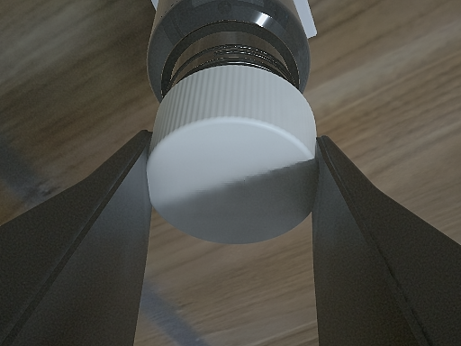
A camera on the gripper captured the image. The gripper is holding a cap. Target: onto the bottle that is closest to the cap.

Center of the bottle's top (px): (232, 123)
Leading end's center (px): (235, 133)
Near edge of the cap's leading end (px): (229, 64)
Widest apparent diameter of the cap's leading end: 160 px
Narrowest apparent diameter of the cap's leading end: 124 px
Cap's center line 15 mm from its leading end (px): (232, 178)
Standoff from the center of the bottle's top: 4.7 mm
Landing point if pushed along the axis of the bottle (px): (234, 122)
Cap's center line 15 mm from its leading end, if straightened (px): (237, 172)
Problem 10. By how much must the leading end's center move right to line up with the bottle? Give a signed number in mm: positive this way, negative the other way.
-0.3
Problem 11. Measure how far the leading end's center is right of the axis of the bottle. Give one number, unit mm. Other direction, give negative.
0.3
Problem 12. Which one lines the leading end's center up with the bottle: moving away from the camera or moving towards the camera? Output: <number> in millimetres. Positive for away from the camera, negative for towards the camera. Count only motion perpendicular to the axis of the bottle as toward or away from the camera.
0.1
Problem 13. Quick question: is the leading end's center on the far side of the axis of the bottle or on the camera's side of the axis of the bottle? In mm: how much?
Camera's side, 0.1 mm
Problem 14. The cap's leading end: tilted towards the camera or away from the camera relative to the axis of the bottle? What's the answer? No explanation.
Towards
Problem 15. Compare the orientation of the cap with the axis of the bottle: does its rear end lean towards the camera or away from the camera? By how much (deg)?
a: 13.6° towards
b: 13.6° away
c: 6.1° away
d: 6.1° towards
c
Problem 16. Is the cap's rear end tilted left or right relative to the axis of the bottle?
Left
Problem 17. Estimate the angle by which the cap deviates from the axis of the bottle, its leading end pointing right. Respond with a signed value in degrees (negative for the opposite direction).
4.8
